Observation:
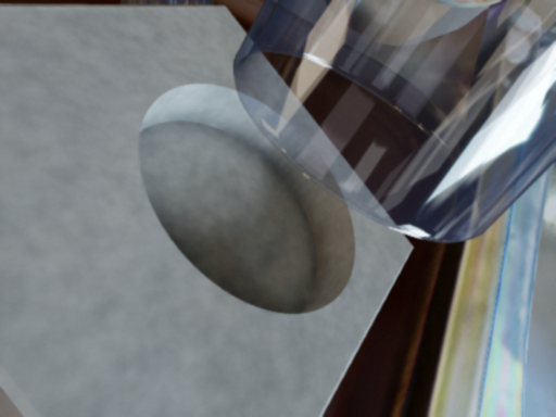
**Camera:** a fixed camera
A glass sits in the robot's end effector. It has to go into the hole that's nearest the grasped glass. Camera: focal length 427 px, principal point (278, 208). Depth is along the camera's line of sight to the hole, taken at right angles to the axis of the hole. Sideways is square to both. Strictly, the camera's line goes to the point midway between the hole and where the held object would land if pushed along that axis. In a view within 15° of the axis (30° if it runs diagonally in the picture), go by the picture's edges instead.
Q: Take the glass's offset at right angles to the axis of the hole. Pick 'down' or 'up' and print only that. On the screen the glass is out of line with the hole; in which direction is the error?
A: down
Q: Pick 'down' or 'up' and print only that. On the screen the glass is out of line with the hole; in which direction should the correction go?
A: up
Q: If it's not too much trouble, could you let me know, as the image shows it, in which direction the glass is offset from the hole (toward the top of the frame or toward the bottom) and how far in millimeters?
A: Toward the bottom of the frame, 6.7 mm
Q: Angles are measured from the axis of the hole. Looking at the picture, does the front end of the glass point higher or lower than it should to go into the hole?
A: lower
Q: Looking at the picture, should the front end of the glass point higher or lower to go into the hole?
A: higher
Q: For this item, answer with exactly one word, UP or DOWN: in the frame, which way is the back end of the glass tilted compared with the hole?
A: UP
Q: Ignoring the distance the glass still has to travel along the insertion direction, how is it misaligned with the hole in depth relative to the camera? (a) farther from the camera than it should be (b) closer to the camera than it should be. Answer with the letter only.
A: a
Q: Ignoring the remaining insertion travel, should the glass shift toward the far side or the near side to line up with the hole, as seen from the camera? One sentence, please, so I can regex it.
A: It should shift toward the near side.
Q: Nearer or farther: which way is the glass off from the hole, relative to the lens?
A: Farther
